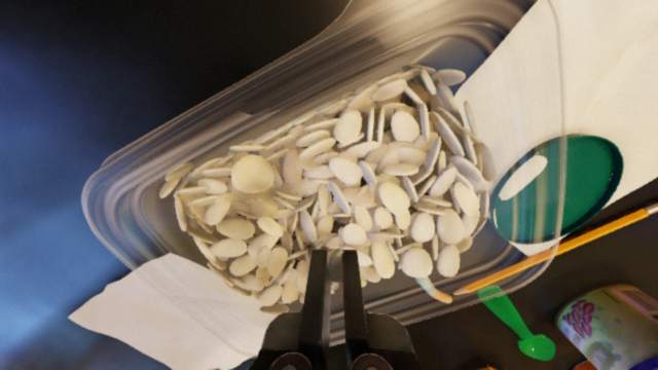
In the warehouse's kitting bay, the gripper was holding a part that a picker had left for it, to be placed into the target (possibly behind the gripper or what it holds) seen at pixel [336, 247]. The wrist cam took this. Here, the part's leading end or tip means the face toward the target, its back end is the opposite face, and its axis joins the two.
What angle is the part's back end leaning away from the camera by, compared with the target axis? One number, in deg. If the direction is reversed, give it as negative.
5
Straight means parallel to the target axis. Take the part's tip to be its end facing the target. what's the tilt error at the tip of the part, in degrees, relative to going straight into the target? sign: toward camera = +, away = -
+5°
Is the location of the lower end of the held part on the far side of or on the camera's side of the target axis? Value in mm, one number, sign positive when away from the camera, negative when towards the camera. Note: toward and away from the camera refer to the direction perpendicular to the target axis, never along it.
9
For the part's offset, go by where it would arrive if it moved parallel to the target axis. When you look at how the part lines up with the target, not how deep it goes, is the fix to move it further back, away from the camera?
No
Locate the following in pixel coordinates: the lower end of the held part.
x=339, y=265
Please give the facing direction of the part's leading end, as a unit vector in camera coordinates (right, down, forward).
[-0.04, -0.51, 0.86]
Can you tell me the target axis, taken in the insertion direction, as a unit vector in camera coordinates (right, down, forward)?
[-0.02, -0.43, 0.90]
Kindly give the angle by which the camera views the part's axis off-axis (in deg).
52
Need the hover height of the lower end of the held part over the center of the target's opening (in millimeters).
2
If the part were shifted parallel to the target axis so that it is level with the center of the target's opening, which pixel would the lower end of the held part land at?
x=339, y=262
